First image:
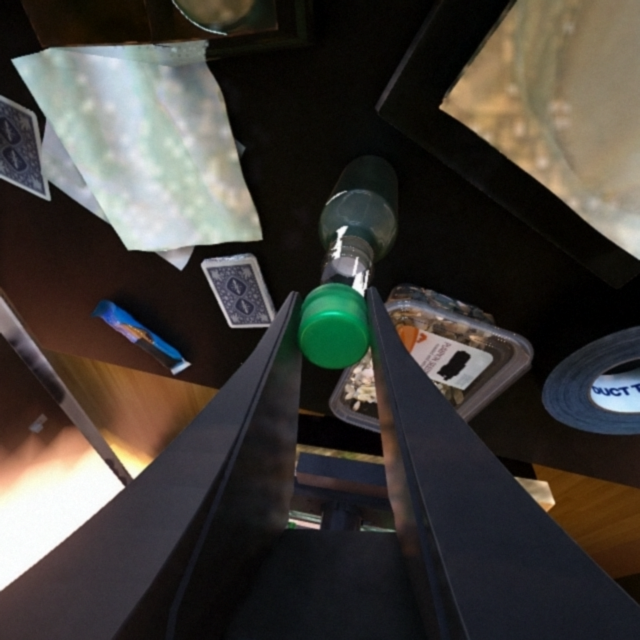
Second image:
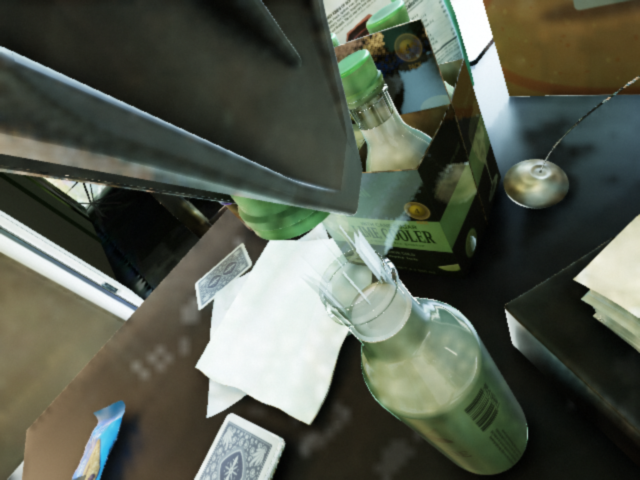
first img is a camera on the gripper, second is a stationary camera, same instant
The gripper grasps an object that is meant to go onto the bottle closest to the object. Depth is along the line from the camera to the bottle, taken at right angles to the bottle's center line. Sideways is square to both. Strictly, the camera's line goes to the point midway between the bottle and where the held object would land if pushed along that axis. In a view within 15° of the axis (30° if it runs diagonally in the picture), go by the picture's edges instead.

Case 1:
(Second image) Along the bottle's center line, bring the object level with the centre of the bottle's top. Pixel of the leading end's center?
(331, 246)
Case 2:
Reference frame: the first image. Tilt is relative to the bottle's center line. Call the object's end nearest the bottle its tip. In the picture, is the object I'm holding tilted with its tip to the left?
Yes
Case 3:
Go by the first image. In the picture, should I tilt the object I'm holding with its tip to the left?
No
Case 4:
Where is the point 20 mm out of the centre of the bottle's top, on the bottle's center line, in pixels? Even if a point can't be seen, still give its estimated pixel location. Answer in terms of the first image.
(334, 320)
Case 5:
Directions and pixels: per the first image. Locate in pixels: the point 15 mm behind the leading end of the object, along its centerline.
(333, 335)
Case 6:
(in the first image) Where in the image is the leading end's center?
(334, 312)
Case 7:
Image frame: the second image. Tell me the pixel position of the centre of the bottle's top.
(328, 252)
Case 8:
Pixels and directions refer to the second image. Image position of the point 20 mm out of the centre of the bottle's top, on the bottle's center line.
(287, 205)
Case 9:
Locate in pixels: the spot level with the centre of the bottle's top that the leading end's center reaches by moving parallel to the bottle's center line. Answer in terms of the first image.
(341, 287)
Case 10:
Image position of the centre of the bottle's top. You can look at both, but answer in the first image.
(341, 291)
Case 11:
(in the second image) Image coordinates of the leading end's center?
(296, 204)
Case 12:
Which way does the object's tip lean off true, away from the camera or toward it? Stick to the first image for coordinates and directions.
Away
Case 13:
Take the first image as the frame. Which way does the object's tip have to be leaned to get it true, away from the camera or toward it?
Toward
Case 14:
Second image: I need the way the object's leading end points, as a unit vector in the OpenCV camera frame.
[0.40, 0.67, 0.63]
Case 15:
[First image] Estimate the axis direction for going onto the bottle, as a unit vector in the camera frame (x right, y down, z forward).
[0.19, -0.62, 0.76]
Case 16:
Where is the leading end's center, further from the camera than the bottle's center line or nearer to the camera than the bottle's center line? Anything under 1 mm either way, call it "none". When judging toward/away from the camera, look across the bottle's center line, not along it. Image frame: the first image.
Nearer
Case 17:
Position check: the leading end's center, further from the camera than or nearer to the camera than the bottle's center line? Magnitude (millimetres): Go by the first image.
Nearer, 2.2 mm
